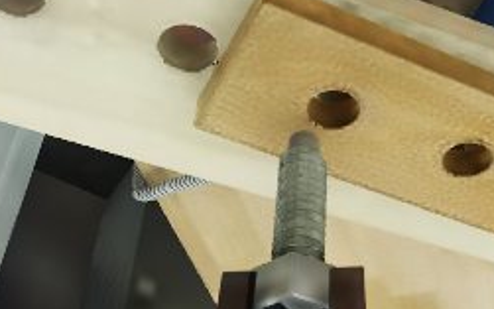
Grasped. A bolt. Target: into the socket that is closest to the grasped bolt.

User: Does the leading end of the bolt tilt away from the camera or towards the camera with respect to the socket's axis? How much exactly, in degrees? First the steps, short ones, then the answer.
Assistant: Leading end at (304, 141)
30 mm back along its center line: (299, 240)
If it were straight, that would be at (299, 245)
The difference has a component of 4.7 px towards the camera
At about 2.96 px/mm, that's 4.7 / 2.96 = 1.6 mm
Its tail end leans asin(1.6 / 30) = 3° that way, so its leading end points away from the camera
=> Away, 3°
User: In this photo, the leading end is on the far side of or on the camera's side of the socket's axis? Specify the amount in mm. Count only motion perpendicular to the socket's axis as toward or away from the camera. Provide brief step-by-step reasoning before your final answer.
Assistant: Leading end at (304, 141), socket at (333, 110)
Gap along the axis ≈ 4.5 mm
Pushed straight in, it lands at (304, 127)
Its miss has a component of 17.7 px away from the camera
Scale that way ≈ 3.06 px/mm
Offset = 17.7 / 3.06 = 5.8 mm
=> Far side, 5.8 mm
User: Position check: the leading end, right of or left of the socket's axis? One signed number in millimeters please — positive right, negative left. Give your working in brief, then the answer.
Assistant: Leading end at (304, 141), socket at (333, 110)
Gap along the axis ≈ 4.5 mm
Pushed straight in, it lands at (304, 127)
Its miss has a component of 28.1 px left
Scale that way ≈ 4.29 px/mm
Offset = 28.1 / 4.29 = 6.6 mm
=> -6.6
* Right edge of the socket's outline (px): (360, 111)
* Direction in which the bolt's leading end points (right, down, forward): [0.02, -0.67, 0.74]
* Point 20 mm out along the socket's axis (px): (332, 175)
